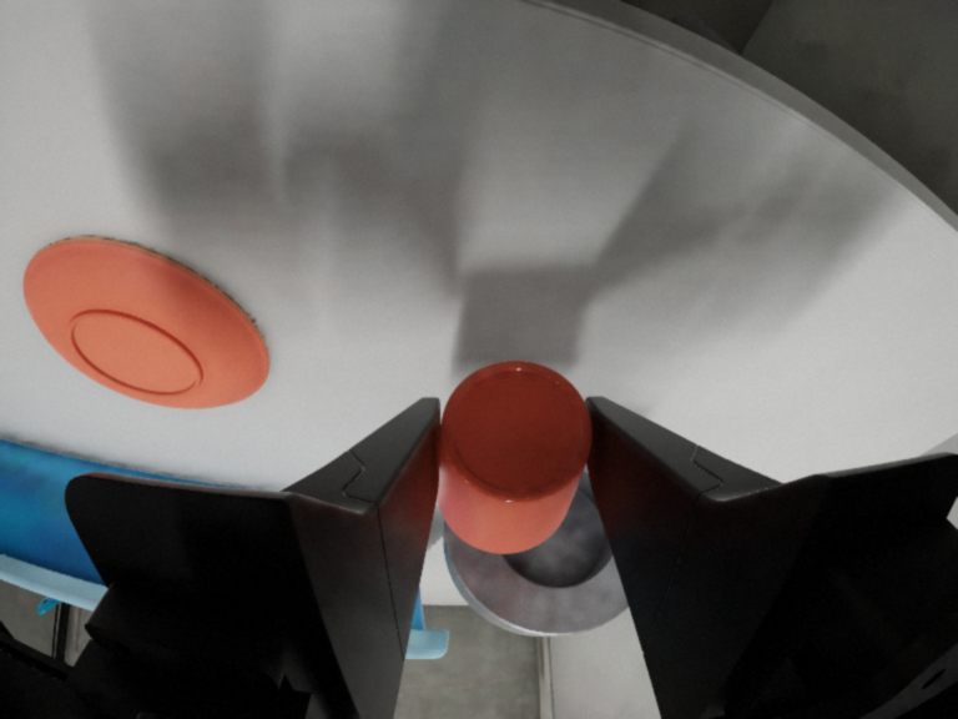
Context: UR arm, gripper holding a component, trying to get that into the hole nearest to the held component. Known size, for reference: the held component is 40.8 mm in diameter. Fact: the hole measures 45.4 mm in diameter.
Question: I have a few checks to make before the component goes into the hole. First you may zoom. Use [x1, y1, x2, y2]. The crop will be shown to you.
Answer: [270, 349, 640, 719]
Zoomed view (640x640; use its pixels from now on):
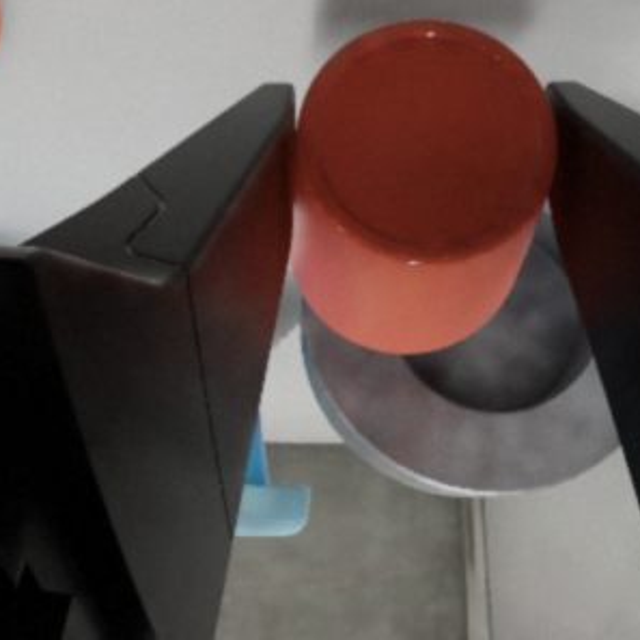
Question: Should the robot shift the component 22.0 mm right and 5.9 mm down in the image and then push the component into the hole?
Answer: No. Tilt the component's tail end 5 degrees right and 5 degrees up in the image, pivoting on its leading end. Then make that move, and slide it straight in.
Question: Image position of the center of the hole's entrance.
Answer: (498, 302)
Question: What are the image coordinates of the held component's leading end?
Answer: (405, 238)
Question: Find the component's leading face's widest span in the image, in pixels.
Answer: 233 px
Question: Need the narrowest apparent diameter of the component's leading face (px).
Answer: 224 px
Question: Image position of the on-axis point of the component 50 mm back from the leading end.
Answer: (426, 142)
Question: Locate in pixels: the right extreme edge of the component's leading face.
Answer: (520, 236)
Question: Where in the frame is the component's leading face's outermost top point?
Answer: (403, 128)
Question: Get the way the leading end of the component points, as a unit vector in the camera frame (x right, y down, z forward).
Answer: [0.00, 0.47, 0.88]
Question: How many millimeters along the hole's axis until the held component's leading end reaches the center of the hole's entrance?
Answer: 23.5 mm
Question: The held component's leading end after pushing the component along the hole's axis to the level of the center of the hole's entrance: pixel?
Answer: (389, 273)
